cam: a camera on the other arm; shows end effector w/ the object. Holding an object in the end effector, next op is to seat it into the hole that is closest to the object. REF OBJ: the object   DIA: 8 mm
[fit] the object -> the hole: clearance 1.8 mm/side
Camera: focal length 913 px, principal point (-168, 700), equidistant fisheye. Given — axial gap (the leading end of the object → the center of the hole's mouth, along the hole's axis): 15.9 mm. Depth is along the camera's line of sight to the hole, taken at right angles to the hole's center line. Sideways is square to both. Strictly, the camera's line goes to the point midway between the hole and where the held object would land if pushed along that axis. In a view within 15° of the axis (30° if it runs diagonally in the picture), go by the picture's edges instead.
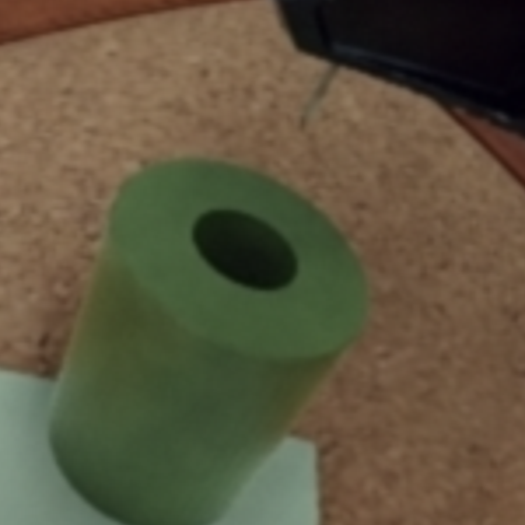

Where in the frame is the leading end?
(299, 129)
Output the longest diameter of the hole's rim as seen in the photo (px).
114
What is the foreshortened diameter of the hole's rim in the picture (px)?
68
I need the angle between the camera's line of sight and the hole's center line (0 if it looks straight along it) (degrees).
50.5
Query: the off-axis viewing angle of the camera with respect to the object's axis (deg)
54.3
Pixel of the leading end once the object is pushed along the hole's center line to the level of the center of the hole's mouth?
(246, 243)
